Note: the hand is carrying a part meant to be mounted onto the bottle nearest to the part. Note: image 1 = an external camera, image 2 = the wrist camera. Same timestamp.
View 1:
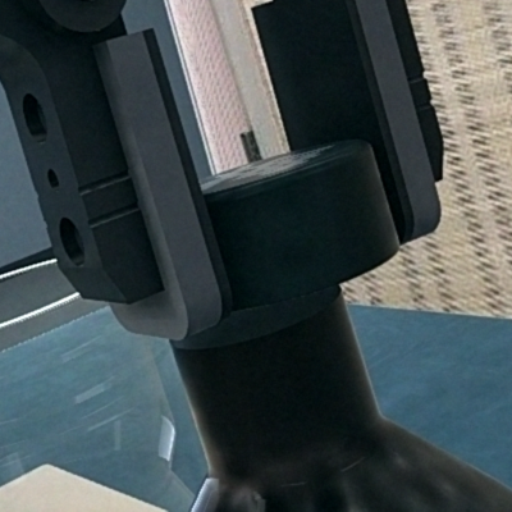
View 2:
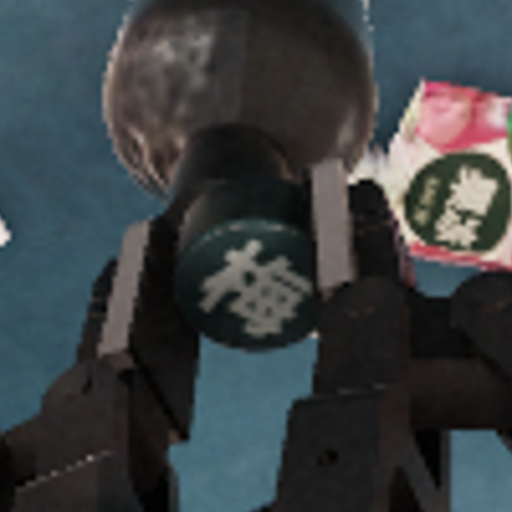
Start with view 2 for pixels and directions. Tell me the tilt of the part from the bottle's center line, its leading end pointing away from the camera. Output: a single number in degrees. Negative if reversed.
2.0

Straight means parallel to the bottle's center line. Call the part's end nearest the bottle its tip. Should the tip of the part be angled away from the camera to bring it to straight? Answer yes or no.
no

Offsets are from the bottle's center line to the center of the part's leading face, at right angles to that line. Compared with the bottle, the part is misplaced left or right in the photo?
Right

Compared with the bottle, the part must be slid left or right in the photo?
Left

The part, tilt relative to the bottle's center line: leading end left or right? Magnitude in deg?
Left, 1.3 deg

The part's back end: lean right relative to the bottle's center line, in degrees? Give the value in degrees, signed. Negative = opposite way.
1.3
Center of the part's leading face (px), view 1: (291, 276)
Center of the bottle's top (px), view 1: (254, 313)
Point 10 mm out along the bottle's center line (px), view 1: (231, 242)
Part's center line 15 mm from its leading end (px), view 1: (260, 168)
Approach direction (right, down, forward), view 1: [0.31, 0.95, 0.05]
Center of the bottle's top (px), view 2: (225, 229)
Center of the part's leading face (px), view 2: (257, 240)
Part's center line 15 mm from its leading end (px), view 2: (255, 290)
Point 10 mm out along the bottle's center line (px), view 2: (221, 262)
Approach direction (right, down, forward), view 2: [0.05, -0.45, 0.89]
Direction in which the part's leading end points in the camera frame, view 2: [0.02, -0.42, 0.91]
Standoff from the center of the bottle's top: 3.1 mm
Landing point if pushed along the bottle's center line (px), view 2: (257, 230)
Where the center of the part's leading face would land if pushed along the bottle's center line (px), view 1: (298, 297)

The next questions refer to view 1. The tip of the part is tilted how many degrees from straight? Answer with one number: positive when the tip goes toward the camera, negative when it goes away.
+2.1°

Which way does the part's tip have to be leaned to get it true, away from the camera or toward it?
Away
